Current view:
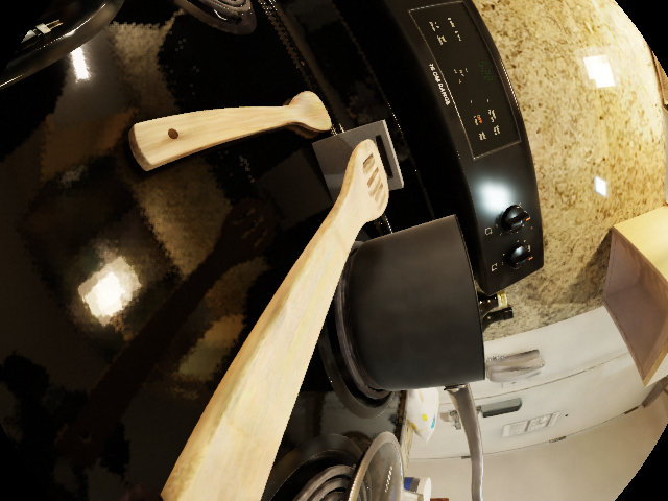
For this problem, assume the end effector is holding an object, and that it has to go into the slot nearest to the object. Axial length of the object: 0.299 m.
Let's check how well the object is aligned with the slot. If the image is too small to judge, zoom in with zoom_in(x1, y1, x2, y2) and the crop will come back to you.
zoom_in(300, 80, 460, 240)
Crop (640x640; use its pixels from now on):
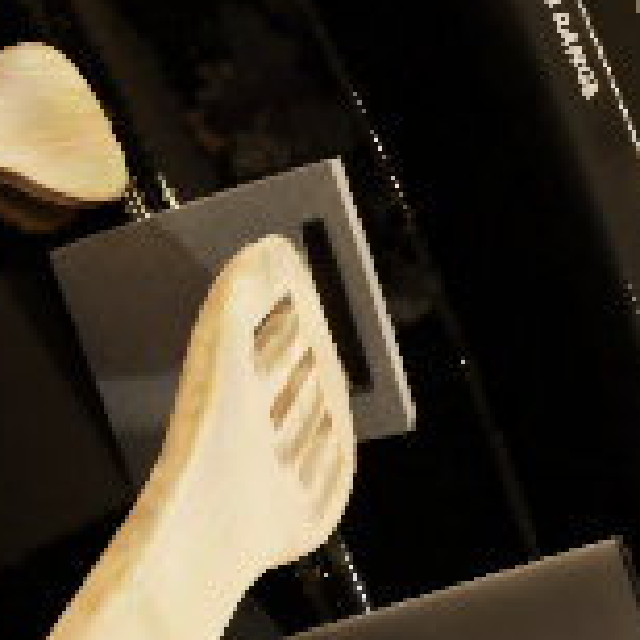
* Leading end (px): (318, 331)
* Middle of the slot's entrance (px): (332, 309)
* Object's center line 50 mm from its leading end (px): (285, 398)
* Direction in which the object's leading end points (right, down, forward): [0.28, -0.55, 0.78]
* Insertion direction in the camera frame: [0.28, -0.49, 0.83]
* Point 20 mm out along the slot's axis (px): (322, 322)
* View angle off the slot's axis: 11.2°
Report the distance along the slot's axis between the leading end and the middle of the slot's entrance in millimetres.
Unclear from nearly end-on: about 1 to 29 mm. A side view would settle it.
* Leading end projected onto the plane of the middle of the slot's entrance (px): (327, 318)
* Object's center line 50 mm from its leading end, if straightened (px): (287, 379)
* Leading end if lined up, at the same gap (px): (323, 322)
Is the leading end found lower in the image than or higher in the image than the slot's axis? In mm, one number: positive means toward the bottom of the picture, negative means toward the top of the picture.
2
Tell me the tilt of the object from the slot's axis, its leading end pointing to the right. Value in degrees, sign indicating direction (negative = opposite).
0.1
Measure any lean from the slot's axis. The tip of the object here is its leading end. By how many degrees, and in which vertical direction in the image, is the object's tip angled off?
4.4° up
